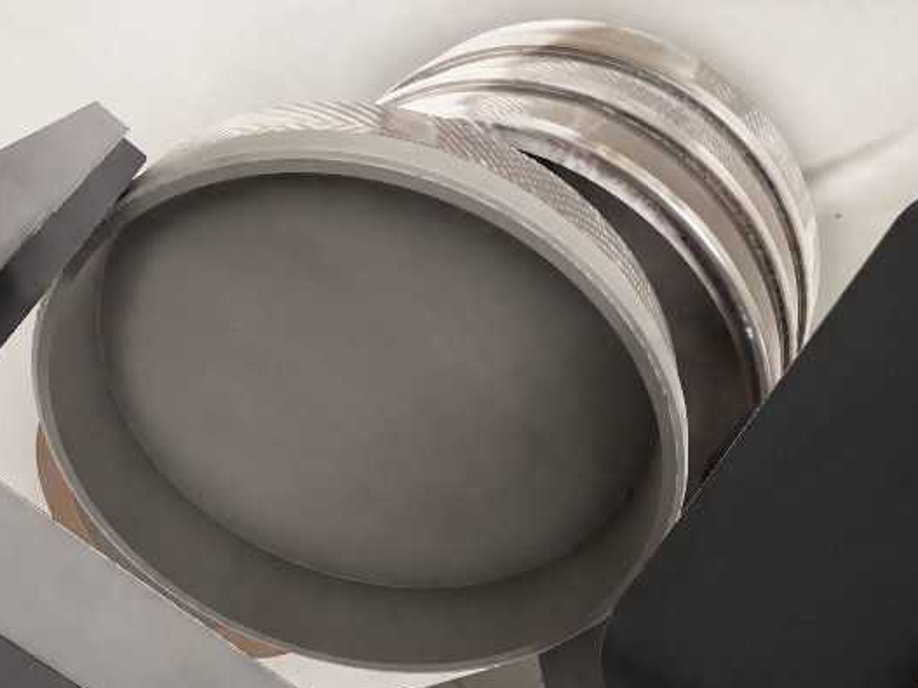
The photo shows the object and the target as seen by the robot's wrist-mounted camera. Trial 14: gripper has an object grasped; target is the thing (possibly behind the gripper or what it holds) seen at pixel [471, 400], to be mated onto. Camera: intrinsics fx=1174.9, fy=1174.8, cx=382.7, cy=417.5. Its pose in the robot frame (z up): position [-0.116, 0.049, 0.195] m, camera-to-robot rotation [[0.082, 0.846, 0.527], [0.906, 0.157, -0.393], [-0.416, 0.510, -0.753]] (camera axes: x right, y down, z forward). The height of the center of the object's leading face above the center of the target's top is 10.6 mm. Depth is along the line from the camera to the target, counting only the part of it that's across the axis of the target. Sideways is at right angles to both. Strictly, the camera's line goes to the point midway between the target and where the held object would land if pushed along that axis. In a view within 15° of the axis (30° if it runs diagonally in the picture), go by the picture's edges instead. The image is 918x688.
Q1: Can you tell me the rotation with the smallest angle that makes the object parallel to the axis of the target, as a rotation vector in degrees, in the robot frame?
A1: [12, -6, 0]
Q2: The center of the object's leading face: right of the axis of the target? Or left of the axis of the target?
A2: Left
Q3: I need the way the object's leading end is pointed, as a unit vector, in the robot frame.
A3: [-0.11, -0.21, -0.97]
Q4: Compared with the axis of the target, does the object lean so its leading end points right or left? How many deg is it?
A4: Left, 13 degrees
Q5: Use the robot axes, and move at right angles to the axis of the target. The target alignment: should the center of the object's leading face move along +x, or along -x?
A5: +x
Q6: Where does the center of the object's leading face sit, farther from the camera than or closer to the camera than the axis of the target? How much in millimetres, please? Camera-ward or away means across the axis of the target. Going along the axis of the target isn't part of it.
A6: Closer, 1 mm
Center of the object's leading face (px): [371, 382]
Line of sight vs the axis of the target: 38 degrees
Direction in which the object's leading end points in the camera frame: [0.21, -0.62, 0.76]
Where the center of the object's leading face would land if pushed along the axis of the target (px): [409, 338]
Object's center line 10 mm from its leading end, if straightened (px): [331, 429]
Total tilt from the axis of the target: 13 degrees
